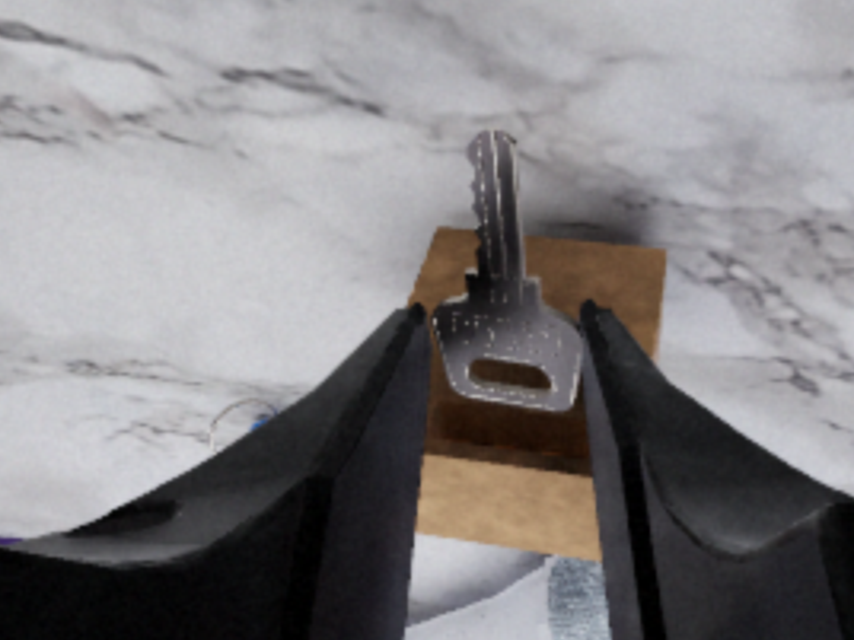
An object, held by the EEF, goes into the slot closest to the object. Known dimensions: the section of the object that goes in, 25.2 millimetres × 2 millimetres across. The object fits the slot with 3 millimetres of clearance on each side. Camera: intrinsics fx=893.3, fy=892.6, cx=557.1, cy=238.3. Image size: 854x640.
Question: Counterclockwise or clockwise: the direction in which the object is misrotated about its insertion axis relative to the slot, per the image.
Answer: clockwise
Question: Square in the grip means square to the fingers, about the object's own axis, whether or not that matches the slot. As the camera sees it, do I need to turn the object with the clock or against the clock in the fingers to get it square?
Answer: against
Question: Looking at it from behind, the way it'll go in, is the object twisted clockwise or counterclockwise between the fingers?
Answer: clockwise
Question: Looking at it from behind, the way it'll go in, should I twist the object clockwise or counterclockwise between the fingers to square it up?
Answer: counterclockwise
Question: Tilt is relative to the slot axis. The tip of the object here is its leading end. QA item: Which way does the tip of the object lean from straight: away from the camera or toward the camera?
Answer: The tip leans 12° toward the camera.
